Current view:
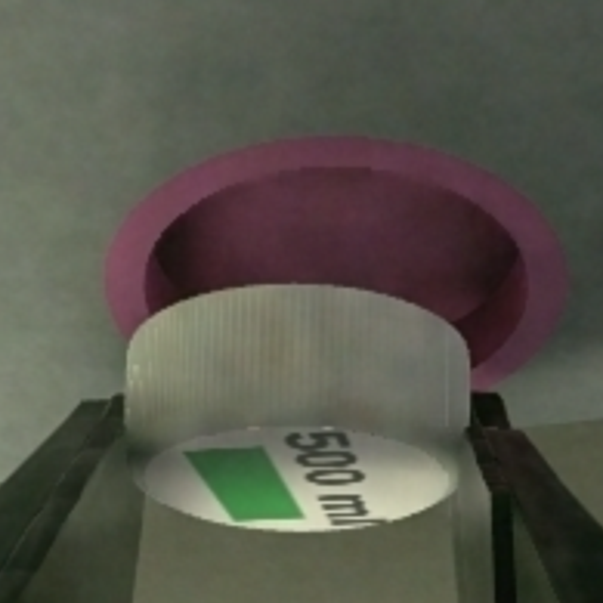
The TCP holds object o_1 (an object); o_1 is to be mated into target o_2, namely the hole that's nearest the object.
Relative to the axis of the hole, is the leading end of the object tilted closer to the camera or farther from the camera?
Closer

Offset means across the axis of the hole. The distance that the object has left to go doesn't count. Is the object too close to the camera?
No.
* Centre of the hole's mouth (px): (336, 297)
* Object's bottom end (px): (298, 362)
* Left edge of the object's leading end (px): (128, 360)
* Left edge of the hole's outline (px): (144, 294)
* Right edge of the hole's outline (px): (527, 300)
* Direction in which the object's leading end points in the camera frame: [0.00, -0.90, 0.43]
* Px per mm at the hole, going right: 10.3
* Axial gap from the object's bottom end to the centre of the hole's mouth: 6 mm
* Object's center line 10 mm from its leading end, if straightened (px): (296, 450)
